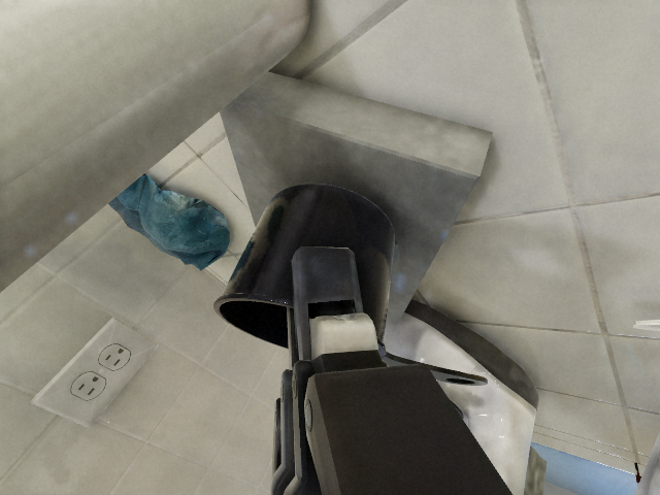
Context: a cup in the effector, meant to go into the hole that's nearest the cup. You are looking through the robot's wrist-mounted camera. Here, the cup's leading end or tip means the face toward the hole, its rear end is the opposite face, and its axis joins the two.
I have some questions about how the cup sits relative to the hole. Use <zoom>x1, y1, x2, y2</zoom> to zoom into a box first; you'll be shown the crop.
<zoom>180, 80, 480, 380</zoom>
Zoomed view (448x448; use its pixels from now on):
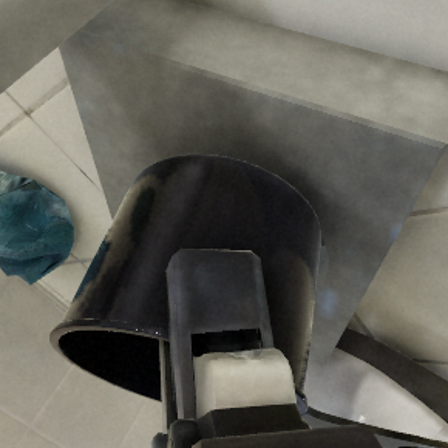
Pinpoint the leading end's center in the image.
[224, 218]
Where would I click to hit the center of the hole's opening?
[236, 237]
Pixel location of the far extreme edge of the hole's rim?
[212, 274]
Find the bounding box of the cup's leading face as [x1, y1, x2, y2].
[135, 150, 319, 267]
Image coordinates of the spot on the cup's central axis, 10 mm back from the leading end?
[218, 240]
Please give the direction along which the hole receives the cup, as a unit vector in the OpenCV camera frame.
[0.44, -0.74, 0.51]
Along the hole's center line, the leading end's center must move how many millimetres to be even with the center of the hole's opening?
9 mm
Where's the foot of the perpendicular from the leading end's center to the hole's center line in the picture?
[227, 253]
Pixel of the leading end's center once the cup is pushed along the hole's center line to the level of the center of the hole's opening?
[235, 201]
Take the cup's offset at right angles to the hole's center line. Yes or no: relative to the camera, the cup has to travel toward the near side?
No
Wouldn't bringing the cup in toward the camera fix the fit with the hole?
No
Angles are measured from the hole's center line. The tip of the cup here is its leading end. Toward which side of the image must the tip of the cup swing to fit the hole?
Right
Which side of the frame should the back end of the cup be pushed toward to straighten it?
Left
